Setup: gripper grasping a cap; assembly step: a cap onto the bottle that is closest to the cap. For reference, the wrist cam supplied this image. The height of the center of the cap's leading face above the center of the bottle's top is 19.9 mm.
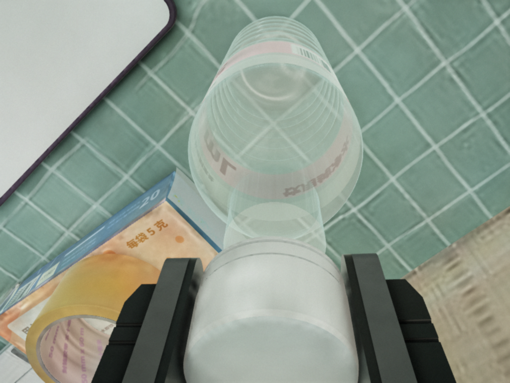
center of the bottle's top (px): (274, 246)
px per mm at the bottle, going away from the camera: 3.3
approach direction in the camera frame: [0.04, -0.46, 0.89]
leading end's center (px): (272, 294)
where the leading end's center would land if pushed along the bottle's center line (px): (272, 241)
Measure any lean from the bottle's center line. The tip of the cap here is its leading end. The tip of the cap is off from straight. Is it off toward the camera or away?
toward
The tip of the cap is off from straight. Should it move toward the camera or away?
away
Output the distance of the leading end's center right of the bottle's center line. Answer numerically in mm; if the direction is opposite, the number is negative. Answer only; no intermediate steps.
-0.5
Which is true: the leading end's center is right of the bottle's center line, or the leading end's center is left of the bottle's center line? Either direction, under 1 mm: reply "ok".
ok
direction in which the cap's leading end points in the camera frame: [0.05, -0.51, 0.86]
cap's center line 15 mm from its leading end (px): (270, 351)
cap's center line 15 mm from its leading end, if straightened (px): (271, 348)
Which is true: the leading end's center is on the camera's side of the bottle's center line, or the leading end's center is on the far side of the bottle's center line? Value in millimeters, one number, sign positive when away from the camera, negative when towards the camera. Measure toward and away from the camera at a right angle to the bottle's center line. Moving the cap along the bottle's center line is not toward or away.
-1.6
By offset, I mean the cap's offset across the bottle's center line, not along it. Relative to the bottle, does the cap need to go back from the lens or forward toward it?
Back from the lens, 1.6 mm.
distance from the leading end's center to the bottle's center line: 1.7 mm
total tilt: 3 degrees
